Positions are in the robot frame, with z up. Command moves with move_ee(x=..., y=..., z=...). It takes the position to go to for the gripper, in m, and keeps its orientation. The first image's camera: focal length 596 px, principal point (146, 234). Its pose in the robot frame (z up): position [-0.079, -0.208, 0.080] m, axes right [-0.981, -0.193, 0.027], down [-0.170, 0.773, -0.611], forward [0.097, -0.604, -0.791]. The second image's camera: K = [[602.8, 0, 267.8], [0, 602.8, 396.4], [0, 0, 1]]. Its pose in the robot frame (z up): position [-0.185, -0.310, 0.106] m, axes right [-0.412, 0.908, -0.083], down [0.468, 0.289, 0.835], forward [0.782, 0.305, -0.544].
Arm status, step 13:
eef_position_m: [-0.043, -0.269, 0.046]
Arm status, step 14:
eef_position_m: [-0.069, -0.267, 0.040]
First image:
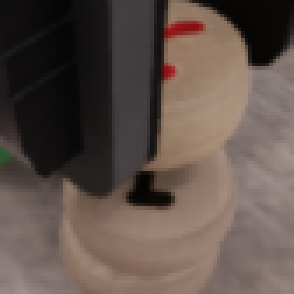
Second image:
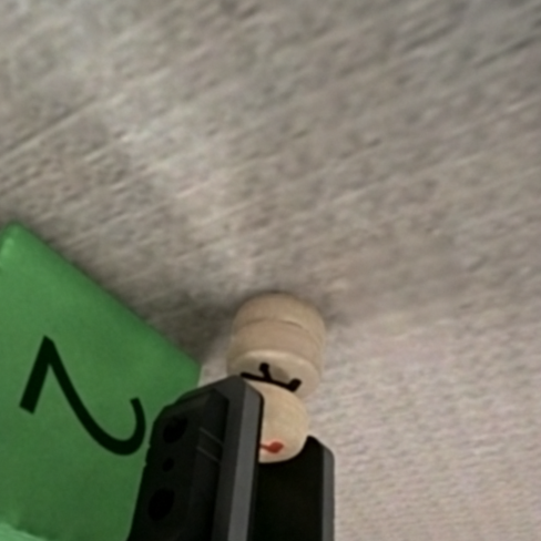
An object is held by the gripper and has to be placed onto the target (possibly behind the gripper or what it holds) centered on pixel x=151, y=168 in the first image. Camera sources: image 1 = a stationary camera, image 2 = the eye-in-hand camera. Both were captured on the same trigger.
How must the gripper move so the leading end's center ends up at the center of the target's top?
move_ee(x=-0.070, y=-0.264, z=0.032)
